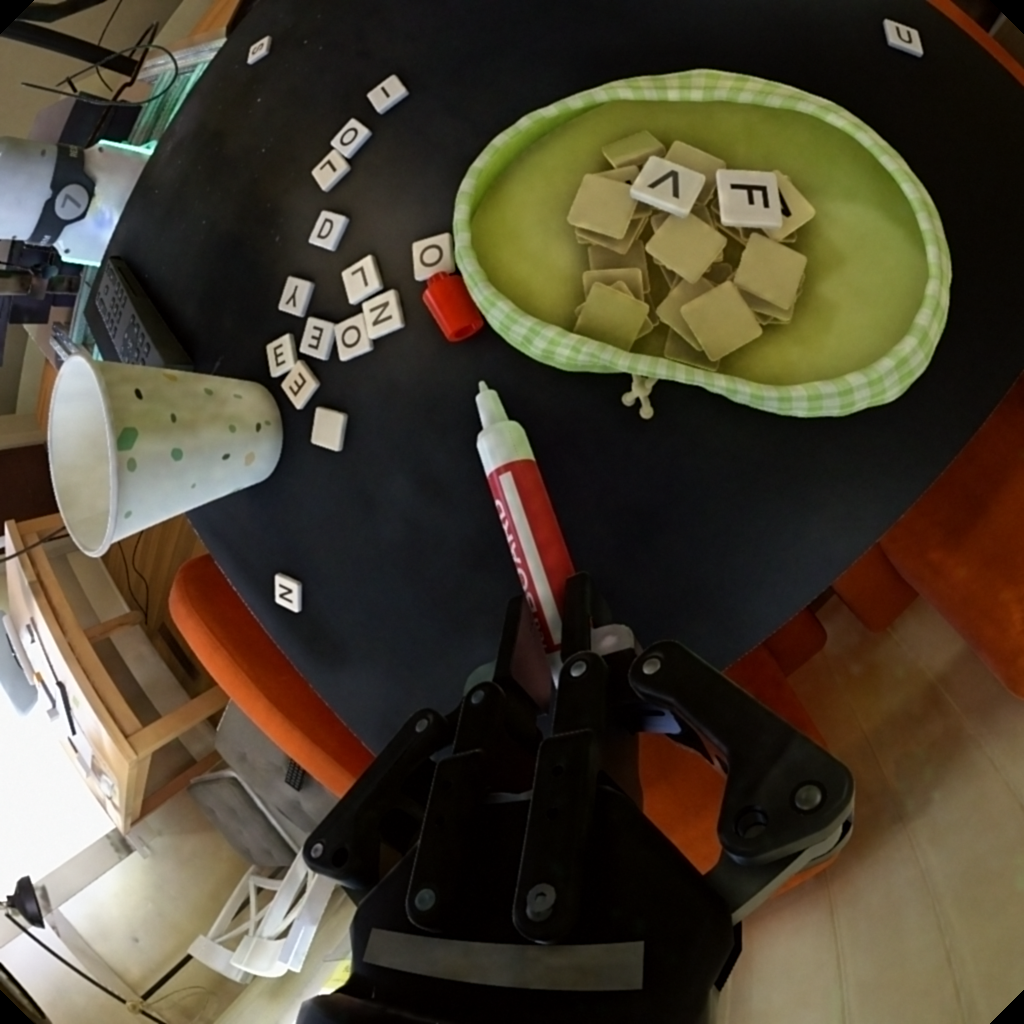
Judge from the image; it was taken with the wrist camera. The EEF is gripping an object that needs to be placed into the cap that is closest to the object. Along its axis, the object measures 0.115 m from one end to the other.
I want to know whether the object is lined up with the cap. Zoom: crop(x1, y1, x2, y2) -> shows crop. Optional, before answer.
crop(380, 290, 540, 450)
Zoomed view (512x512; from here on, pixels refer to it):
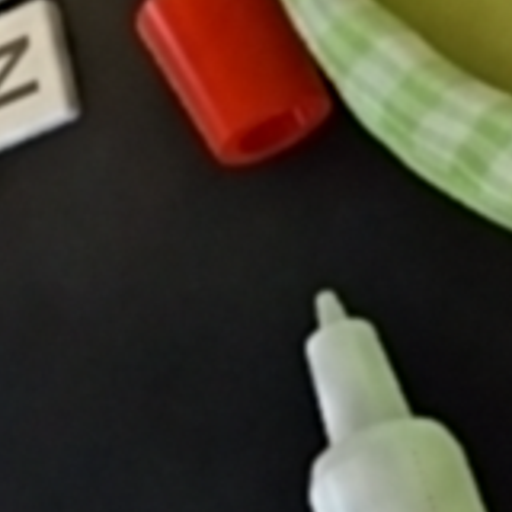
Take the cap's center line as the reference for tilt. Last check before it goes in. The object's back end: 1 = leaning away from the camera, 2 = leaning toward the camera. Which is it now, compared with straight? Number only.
2
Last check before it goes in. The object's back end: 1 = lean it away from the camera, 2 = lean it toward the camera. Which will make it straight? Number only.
1
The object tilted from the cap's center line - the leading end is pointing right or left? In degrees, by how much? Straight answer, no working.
7 deg right
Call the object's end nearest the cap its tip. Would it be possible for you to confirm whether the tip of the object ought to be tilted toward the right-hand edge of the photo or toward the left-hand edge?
It ought to be tilted toward the left-hand edge.
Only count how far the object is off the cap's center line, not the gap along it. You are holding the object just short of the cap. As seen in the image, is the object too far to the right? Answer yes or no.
No
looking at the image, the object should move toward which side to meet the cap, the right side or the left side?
the right side
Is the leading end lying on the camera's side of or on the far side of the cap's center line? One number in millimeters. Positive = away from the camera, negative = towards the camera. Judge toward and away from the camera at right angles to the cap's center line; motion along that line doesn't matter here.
-7.7
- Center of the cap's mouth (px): [275, 130]
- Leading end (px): [324, 295]
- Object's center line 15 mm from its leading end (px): [360, 400]
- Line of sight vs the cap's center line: 70 deg
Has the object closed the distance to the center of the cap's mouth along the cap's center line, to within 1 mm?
No
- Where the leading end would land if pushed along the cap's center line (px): [235, 128]
